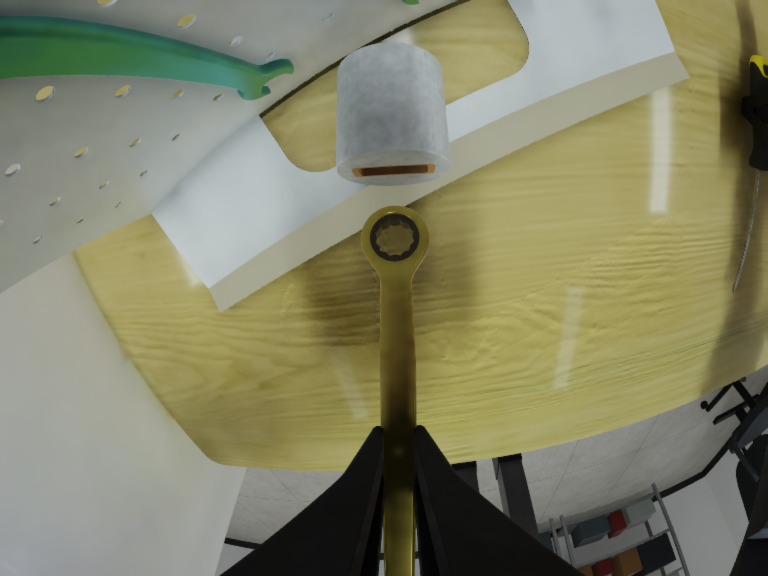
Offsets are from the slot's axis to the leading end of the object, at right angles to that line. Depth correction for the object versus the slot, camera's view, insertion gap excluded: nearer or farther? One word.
nearer
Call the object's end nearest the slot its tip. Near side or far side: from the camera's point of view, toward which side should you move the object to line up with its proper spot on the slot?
Near side
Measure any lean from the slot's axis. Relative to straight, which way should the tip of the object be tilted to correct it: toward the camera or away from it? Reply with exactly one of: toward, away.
toward
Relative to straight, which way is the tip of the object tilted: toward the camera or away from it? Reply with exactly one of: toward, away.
away
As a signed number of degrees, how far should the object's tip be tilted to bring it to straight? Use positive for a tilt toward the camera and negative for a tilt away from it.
+7.8°
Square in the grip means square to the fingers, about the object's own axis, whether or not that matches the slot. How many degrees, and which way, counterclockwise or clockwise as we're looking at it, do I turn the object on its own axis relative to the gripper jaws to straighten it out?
2.8 degrees clockwise
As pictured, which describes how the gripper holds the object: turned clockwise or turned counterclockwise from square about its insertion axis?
It's held turned counterclockwise from square.
